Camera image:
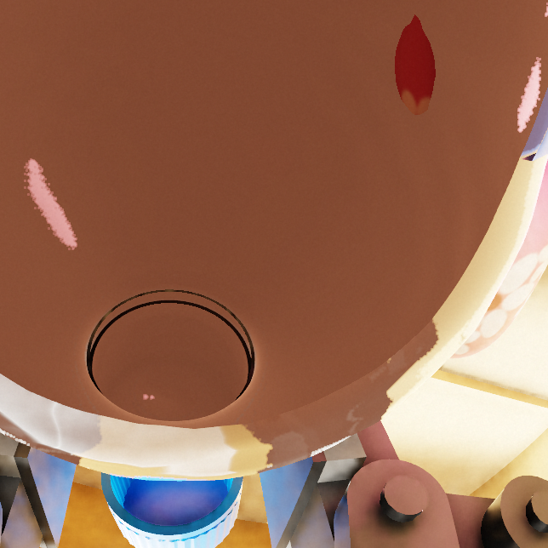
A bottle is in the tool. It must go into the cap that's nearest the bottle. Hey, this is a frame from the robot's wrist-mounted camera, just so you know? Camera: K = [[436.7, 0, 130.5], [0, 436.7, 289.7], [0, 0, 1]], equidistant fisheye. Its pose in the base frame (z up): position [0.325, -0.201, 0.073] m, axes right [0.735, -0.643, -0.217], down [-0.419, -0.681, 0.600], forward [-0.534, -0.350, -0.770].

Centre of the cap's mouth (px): (171, 470)
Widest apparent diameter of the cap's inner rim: 124 px
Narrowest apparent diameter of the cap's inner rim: 104 px
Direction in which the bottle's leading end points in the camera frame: [0.04, 0.67, 0.74]
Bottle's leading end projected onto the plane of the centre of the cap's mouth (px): (173, 455)
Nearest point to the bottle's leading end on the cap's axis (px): (165, 428)
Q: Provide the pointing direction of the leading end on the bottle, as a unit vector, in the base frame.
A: [-0.64, -0.74, -0.17]
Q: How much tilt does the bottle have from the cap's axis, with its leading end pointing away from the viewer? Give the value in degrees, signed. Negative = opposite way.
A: +12
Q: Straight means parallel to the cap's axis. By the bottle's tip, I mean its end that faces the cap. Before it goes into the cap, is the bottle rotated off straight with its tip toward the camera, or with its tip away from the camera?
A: It's rotated with its tip away from the camera.
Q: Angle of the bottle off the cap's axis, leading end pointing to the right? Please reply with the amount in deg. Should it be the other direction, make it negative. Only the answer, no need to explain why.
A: -5
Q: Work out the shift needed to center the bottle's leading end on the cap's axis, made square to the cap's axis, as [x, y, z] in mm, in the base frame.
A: [0.2, -0.1, 3.6]
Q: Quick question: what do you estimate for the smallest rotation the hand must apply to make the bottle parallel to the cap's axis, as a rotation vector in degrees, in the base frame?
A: [-8, 5, 8]
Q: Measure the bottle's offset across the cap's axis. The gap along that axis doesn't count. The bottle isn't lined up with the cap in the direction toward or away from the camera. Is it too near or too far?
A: Too far
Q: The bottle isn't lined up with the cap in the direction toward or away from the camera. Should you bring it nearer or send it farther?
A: Nearer
